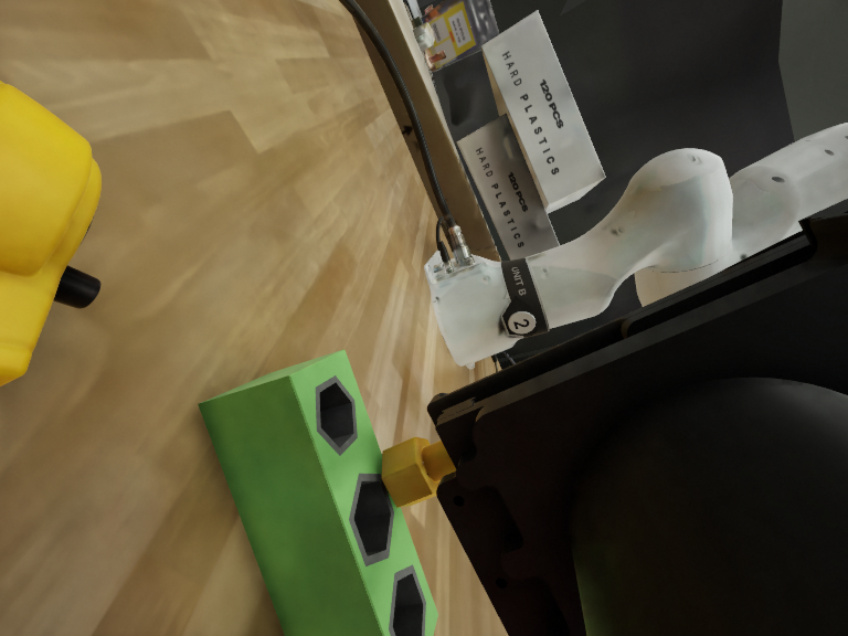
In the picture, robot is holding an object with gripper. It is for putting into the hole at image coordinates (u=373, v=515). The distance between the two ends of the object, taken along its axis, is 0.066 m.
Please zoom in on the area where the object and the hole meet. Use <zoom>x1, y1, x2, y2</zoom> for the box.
<zoom>300, 360, 560, 620</zoom>
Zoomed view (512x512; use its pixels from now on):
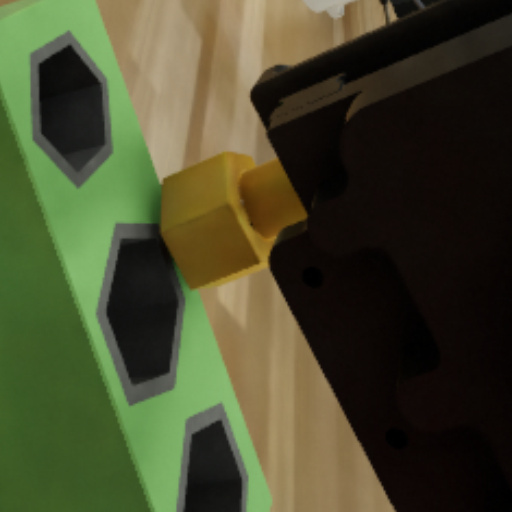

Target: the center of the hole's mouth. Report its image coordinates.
[145, 305]

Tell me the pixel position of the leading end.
[190, 232]

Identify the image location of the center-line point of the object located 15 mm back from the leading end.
[244, 210]

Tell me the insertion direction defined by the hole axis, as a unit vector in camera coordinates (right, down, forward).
[-0.91, 0.30, 0.28]

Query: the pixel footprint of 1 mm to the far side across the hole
2.4

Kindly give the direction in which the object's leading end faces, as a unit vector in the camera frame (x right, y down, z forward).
[-0.86, 0.45, 0.23]

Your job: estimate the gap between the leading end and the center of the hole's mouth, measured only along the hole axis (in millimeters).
4

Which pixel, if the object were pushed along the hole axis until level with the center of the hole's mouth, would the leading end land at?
[174, 235]

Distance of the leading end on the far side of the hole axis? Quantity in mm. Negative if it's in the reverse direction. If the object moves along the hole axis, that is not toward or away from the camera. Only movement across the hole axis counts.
17

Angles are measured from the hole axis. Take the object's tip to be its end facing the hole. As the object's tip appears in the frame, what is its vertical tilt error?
Tip tilted down

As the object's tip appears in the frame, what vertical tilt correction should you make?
Tip tilted up
